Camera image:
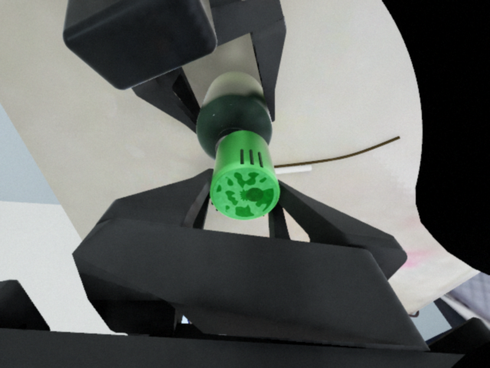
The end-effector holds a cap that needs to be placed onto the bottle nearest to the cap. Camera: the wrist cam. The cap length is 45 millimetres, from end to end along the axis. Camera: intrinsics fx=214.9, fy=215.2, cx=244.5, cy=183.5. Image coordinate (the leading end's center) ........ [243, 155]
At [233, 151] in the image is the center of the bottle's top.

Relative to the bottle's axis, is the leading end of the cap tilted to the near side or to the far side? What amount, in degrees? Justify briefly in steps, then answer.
If it were straight, the cap would be seen about 32° from end-on
It's seen about 27° from end-on
Its rear end leans 32 - 27 = 5° to the near side, so its leading end points to the far side
So: Far side, 5 deg
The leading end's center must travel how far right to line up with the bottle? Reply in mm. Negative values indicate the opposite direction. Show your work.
Leading end at [243, 155], bottle at [233, 151]
Gap along the axis ≈ 2.6 mm
Pushed straight on, it lands at [243, 153]
Its miss has a component of 9.7 px right
Scale that way ≈ 1.43 px/mm
Offset = 9.7 / 1.43 = 6.8 mm
So: -6.8
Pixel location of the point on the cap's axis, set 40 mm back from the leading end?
[244, 189]
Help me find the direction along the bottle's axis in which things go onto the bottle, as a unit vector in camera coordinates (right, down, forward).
[-0.02, -0.64, 0.77]
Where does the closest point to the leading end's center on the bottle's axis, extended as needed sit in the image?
[233, 153]
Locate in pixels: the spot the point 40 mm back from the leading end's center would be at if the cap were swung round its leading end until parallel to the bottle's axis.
[243, 194]
